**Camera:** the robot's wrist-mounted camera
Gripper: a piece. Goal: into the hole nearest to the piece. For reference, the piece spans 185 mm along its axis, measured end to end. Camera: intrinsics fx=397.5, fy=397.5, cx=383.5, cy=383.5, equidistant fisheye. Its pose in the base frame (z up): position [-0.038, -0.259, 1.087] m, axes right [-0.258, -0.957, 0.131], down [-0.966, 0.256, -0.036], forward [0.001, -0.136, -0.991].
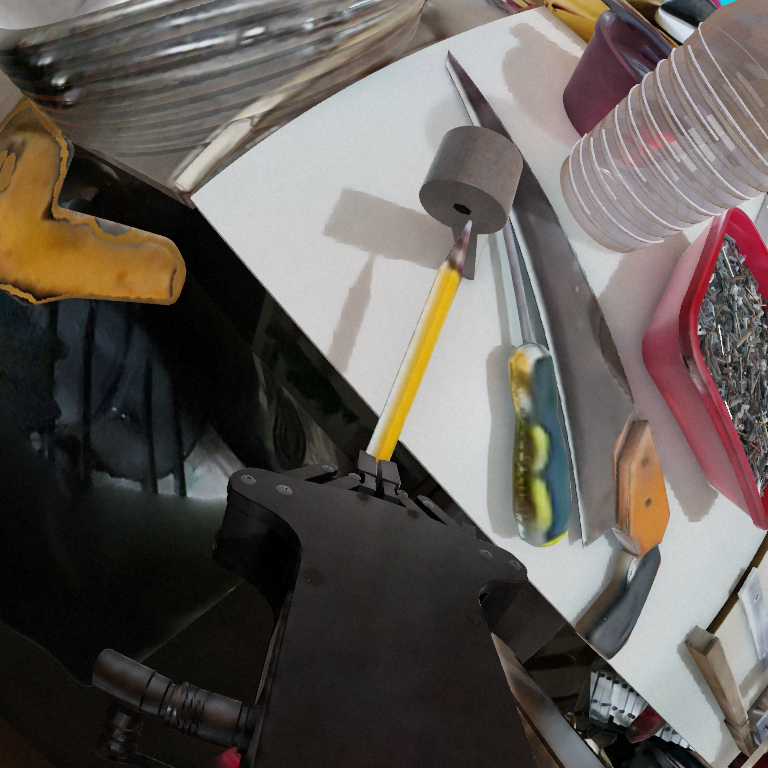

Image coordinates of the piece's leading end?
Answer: [470, 220]
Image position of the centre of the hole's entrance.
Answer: [462, 209]
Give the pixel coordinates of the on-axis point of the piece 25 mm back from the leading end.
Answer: [451, 270]
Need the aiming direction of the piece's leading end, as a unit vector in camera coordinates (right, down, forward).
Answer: [0.37, -0.93, -0.03]
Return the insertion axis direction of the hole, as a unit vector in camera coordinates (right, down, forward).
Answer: [0.35, -0.93, 0.08]
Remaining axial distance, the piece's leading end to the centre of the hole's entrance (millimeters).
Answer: 0.8 mm
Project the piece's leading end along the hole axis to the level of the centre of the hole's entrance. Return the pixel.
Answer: [470, 219]
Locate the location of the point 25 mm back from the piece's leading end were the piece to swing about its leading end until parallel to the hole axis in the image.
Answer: [453, 268]
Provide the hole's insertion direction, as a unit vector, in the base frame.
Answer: [0.81, -0.58, 0.00]
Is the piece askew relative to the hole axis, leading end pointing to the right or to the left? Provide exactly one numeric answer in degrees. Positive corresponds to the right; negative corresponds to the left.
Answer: 2
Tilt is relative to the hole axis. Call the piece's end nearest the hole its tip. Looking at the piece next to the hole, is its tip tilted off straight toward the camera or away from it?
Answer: Its tip is tilted off toward the camera.
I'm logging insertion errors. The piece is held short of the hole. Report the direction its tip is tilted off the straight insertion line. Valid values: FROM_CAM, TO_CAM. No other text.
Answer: TO_CAM
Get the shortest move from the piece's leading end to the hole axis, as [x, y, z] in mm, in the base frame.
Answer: [3.4, 4.7, 4.7]
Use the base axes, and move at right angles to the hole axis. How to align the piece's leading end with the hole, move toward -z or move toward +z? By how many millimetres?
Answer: +z, 4.7 mm
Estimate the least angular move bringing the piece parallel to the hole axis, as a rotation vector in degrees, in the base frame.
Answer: [4, 5, 1]
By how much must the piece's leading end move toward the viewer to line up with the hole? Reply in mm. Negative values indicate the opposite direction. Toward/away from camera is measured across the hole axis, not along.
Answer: 5.6
